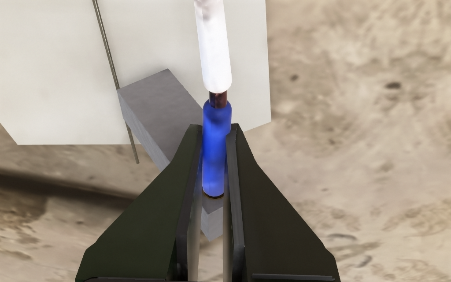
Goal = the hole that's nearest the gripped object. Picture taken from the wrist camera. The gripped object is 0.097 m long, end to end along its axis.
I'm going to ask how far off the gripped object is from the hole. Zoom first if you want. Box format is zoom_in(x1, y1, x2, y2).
zoom_in(130, 110, 260, 240)
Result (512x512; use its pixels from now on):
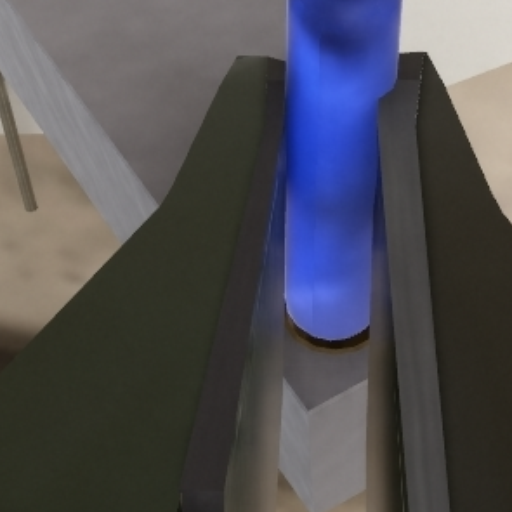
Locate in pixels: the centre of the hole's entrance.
[338, 305]
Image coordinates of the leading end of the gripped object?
[333, 310]
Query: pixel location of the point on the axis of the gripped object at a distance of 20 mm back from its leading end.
[329, 196]
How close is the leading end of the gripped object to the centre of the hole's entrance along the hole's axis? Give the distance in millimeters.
5.6 mm
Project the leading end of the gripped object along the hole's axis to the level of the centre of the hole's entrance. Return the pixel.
[334, 341]
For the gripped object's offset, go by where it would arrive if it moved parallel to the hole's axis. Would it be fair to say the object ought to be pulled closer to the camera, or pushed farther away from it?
pushed
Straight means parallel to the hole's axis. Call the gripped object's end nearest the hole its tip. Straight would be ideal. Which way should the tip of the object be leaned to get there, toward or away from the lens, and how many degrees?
Toward the lens, 2°
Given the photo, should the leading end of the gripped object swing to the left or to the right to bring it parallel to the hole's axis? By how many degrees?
0 degrees
